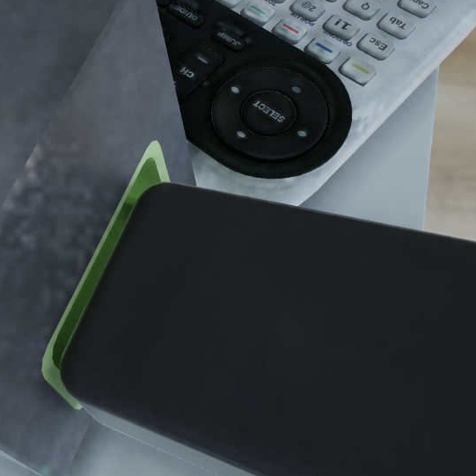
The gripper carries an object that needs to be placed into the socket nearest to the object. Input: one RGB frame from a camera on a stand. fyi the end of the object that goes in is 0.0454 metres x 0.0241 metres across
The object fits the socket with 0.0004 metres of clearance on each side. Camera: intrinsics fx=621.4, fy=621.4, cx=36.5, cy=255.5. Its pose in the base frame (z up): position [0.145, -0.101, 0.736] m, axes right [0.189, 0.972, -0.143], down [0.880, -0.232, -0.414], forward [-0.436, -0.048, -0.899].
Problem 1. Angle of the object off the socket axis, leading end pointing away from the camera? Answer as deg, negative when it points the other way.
1.0
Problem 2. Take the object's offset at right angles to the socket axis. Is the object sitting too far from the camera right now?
No
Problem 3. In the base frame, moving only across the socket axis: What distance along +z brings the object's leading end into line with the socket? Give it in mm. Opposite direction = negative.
-0.4
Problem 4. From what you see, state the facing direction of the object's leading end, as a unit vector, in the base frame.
[-0.59, -0.77, -0.24]
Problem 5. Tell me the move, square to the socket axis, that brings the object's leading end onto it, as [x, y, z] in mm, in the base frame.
[-3.4, 2.8, -0.4]
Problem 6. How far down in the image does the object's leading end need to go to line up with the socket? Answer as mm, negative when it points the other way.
-3.9
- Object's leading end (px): (112, 295)
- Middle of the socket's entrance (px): (117, 276)
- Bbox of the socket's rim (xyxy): [47, 148, 171, 399]
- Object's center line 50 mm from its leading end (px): (396, 384)
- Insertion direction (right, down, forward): [-0.83, -0.26, 0.50]
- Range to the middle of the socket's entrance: 12.6 cm
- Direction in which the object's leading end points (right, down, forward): [-0.82, -0.25, 0.51]
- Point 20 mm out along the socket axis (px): (214, 306)
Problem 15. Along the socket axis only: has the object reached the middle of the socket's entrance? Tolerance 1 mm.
Yes
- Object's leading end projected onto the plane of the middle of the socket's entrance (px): (108, 294)
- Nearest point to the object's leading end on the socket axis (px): (122, 277)
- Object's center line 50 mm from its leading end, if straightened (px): (395, 387)
